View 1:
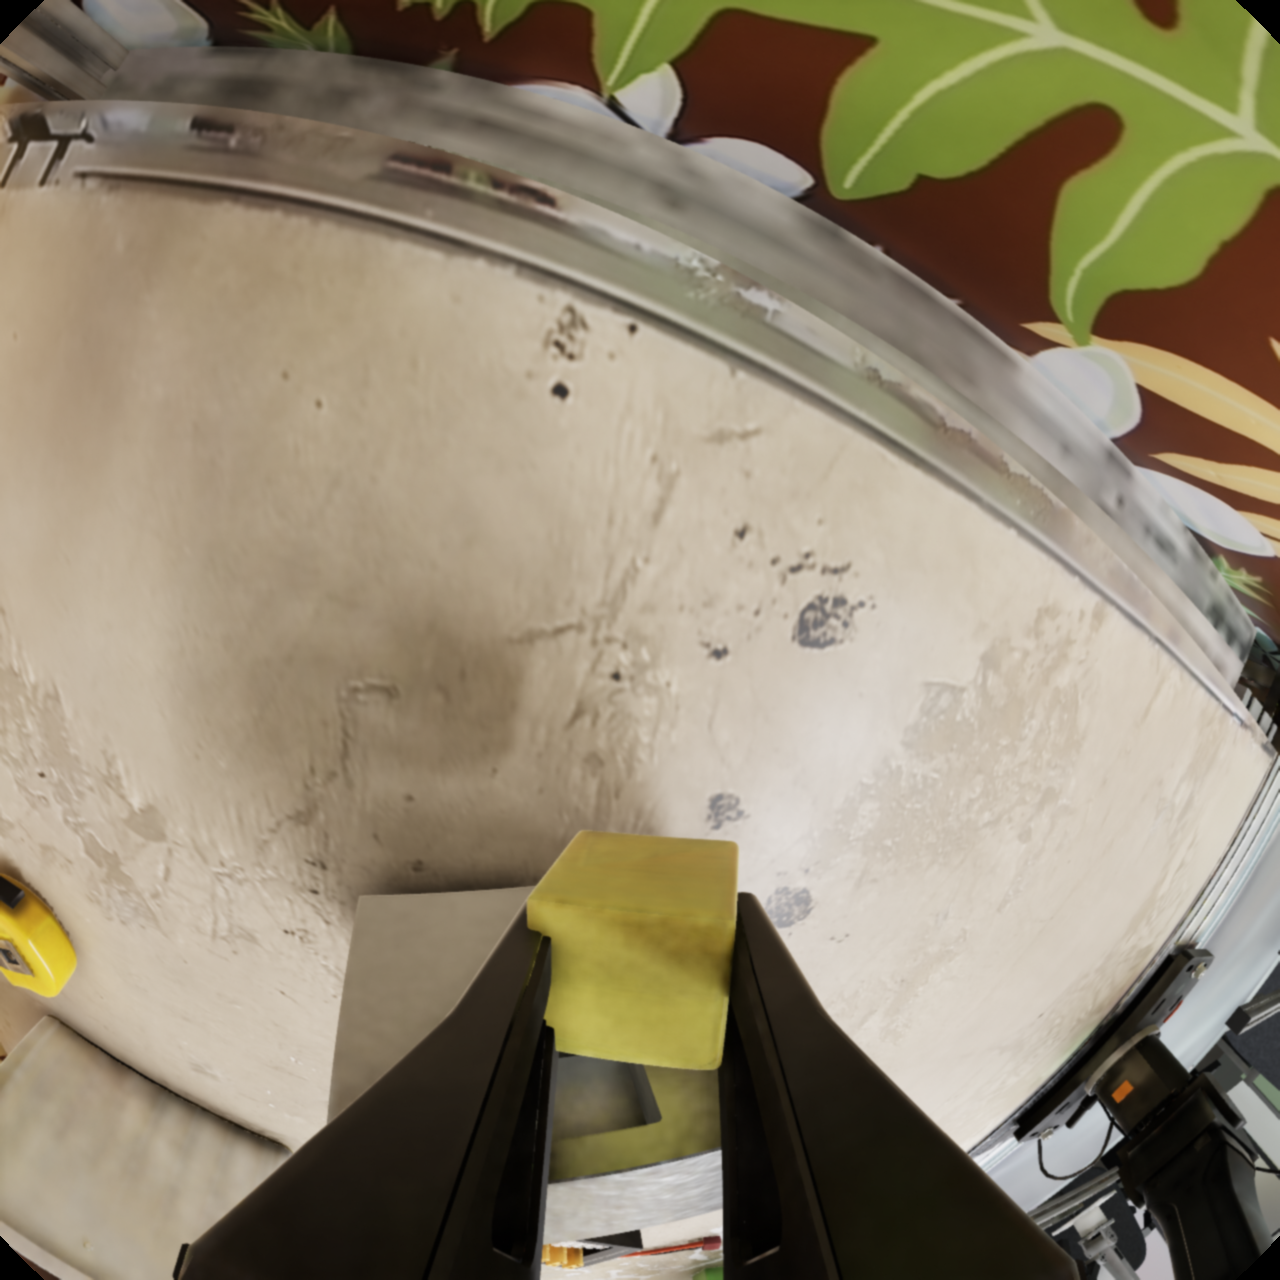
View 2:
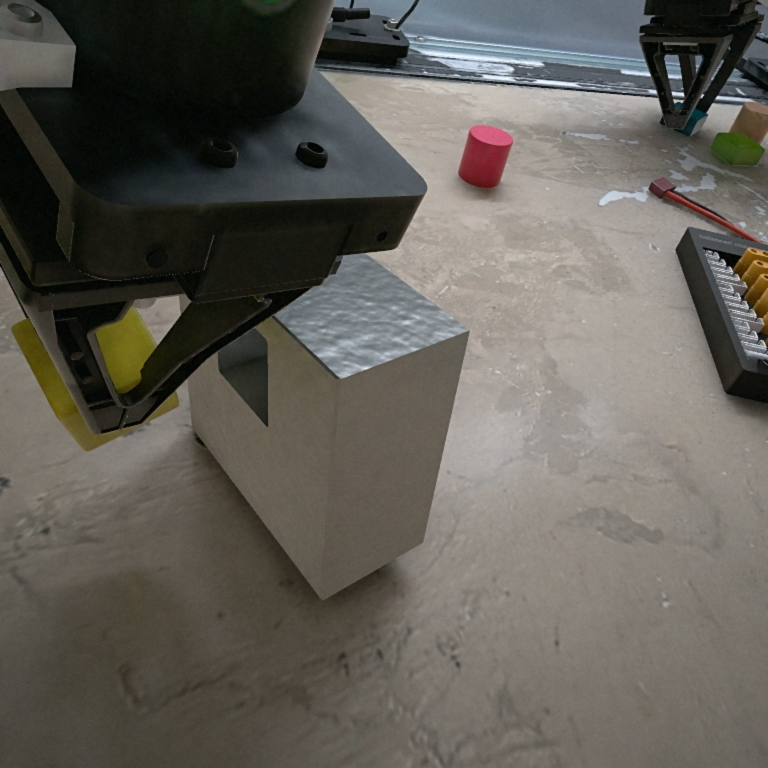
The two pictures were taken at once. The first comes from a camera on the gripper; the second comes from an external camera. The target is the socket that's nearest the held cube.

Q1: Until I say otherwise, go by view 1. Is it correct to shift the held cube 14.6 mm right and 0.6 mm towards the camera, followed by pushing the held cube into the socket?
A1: No. That move goes the wrong way. Swing the held cube's back end 13.0 degrees towards the camera, pivoting on its leading end. Turn it 25.1 degrees counterclockwise, as seen from its back end. Shift the held cube 14.6 mm left and 0.6 mm towards the camera. Then slide it straight in.
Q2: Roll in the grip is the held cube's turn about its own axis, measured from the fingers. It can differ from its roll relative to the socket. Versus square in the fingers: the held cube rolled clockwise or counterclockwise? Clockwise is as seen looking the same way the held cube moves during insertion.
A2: Clockwise
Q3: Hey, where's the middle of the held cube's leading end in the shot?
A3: (641, 1011)
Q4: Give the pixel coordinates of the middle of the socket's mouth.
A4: (564, 1072)
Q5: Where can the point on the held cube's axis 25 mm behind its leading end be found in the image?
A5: (644, 893)
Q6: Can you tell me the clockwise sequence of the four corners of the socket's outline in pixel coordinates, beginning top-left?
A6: (479, 1022), (623, 1005), (663, 1121), (493, 1146)
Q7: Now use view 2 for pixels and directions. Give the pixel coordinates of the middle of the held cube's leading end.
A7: (151, 345)
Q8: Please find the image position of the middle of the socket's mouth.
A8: (240, 357)
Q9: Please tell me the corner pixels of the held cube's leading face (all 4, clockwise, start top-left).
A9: (118, 278), (170, 365), (181, 406), (136, 328)
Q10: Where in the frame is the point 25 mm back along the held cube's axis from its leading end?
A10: (65, 385)
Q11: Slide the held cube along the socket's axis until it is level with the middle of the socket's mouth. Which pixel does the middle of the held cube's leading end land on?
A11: (217, 326)
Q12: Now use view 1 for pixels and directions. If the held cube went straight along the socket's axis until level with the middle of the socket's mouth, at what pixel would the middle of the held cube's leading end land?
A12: (637, 1069)
